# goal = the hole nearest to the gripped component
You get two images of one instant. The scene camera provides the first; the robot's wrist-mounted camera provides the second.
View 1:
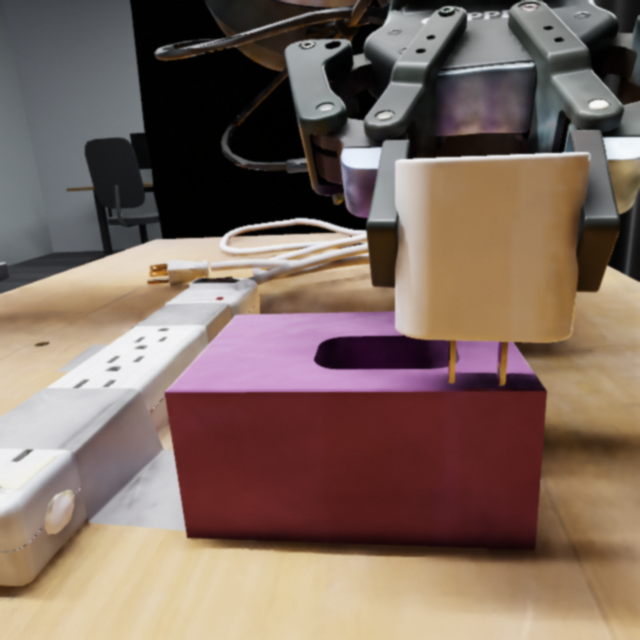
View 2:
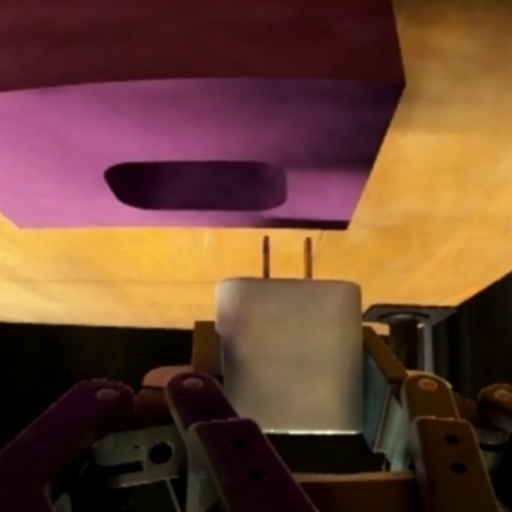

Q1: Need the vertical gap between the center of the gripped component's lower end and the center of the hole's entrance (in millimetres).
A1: 2.4 mm

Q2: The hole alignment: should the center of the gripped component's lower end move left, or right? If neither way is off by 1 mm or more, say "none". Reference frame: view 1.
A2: left

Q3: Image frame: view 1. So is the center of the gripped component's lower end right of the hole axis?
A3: yes

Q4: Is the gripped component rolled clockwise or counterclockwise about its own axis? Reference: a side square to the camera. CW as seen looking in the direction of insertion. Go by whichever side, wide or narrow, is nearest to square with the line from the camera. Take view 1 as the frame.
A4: counterclockwise

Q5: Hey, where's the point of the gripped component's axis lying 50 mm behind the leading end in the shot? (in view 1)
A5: [485, 189]

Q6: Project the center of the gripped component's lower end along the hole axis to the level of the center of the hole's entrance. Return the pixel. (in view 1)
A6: [475, 390]

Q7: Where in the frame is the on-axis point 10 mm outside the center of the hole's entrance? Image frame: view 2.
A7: [195, 224]

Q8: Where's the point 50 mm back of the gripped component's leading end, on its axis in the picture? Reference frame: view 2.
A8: [286, 405]

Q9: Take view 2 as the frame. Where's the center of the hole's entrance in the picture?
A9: [197, 188]

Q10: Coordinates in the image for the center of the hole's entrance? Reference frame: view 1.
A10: [385, 351]

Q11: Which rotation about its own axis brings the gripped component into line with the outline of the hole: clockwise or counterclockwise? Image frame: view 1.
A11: counterclockwise

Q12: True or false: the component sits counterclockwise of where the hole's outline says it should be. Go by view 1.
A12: False.

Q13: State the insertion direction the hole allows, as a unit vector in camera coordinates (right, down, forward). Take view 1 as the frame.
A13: [0.06, 0.96, 0.29]

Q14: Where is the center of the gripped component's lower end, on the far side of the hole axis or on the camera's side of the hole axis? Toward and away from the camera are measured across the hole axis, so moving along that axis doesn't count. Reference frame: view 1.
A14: camera's side

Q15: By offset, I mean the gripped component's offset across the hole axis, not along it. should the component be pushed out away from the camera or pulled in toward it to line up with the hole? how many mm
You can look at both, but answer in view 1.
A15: pushed out away from the camera, 28.8 mm

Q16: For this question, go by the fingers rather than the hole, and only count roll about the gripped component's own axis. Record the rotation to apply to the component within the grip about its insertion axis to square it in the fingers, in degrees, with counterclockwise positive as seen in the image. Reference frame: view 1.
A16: -3°

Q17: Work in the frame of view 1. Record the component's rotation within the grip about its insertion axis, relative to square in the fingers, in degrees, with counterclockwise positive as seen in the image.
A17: +3°

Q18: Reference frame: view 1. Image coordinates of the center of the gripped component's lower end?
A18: [475, 382]

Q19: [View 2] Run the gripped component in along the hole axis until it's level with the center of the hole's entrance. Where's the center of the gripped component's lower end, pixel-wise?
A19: [286, 230]

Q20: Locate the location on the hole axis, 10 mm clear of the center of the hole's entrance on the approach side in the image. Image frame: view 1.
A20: [384, 322]

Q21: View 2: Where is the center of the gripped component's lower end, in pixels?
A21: [286, 237]
